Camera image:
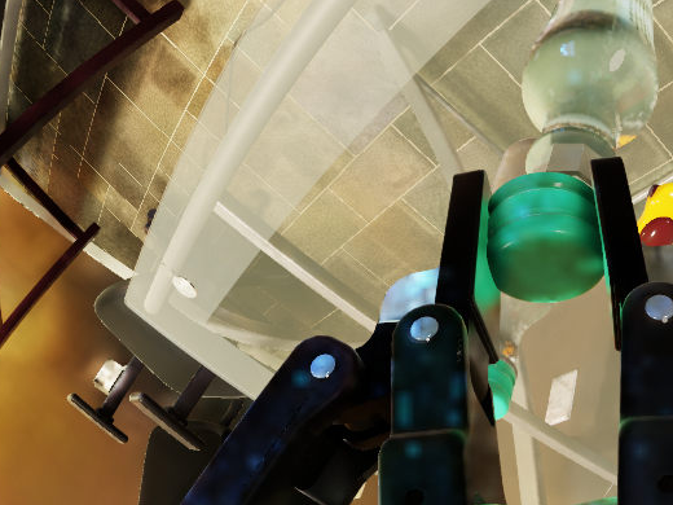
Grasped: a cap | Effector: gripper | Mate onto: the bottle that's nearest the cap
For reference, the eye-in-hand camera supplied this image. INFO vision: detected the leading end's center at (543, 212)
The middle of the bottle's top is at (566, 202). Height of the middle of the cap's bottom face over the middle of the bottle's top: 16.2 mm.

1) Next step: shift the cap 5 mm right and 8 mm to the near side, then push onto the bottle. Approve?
No. That move goes the wrong way. Swing the cap's tail end 12 degrees left and 7 degrees to the near side, pivoting on its leading end. Move the cap 5 mm right and 8 mm to the far side. Then push it straight on.

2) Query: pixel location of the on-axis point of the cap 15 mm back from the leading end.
(546, 265)

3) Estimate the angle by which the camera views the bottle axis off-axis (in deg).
38 degrees

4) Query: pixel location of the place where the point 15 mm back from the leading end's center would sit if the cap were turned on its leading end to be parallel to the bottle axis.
(532, 258)

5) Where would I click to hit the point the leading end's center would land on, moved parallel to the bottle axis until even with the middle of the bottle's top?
(554, 172)

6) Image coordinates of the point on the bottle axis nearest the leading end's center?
(557, 243)

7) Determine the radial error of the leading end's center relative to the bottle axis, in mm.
10 mm
